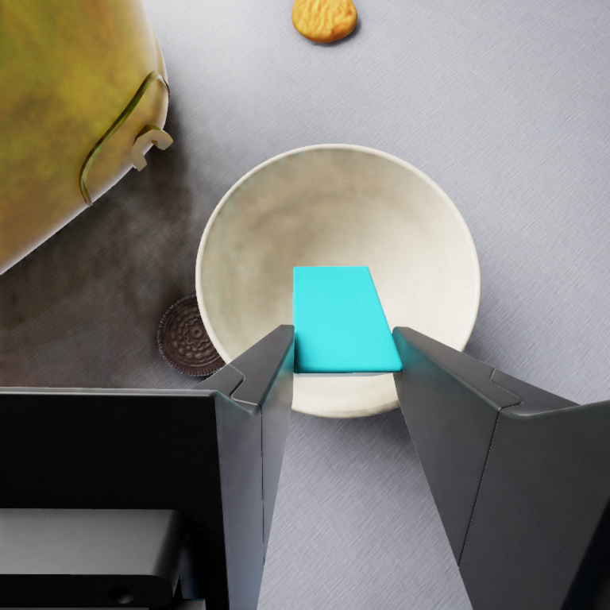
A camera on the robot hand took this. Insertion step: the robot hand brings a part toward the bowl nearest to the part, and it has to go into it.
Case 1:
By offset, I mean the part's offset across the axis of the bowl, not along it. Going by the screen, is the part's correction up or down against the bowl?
The correction is up on the screen.

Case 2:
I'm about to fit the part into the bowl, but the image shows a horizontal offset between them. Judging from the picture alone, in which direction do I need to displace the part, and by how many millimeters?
Right, 4.5 mm.

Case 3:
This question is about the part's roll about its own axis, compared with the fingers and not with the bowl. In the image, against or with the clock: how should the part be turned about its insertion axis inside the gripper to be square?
with the clock
